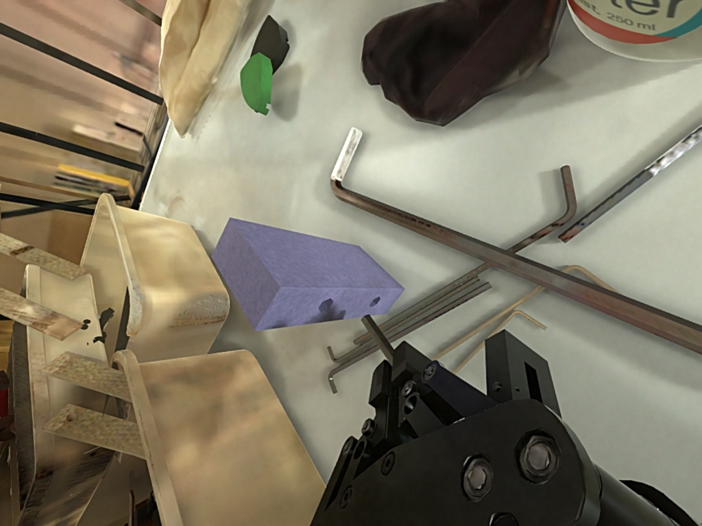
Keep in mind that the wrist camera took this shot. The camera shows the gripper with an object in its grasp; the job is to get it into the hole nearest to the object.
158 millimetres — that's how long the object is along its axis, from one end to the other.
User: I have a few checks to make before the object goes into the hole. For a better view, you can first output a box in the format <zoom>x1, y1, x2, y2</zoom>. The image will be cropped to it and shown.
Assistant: <zoom>300, 260, 430, 390</zoom>
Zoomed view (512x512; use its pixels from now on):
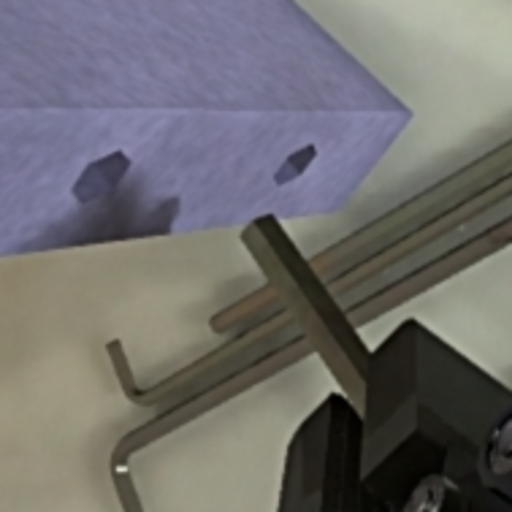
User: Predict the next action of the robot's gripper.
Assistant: Swing the object's tail end 6.4° right and 3.6° away from the camera, pivoting on its leading end. Move the object 9.6 mm left and 7.5 mm toward the camera. Then slide it straight in.
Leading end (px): [256, 226]
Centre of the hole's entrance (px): [101, 177]
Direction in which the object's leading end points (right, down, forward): [-0.50, -0.65, 0.57]
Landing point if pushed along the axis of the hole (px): [184, 144]
